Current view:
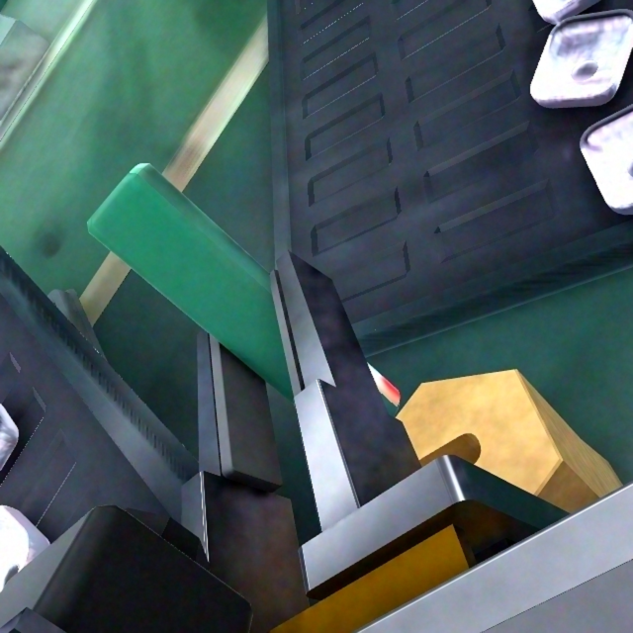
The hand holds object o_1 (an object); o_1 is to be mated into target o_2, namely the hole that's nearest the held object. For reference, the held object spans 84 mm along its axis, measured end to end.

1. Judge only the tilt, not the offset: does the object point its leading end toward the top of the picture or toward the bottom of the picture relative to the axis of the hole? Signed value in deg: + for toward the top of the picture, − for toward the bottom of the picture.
-1.3
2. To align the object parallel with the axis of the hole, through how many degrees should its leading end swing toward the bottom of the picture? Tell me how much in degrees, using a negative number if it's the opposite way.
-1.3
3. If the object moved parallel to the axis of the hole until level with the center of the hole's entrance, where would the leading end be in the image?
(421, 461)
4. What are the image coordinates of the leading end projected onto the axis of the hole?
(396, 420)
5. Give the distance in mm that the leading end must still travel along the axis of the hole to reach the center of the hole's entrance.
22 mm
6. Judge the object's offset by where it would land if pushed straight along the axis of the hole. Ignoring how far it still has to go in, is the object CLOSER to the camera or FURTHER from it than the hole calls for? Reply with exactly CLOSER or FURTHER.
FURTHER
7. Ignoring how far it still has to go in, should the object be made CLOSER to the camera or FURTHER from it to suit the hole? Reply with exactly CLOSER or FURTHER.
CLOSER
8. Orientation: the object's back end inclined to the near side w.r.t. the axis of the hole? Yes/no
no
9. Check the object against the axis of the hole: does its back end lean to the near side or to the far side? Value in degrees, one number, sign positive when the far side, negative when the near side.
11.0
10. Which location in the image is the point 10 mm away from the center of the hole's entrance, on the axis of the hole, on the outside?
(423, 443)
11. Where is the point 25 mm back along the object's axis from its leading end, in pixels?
(304, 360)
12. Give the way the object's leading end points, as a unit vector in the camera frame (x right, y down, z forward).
[0.71, 0.65, 0.29]
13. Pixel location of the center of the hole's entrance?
(445, 462)
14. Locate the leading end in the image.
(373, 421)
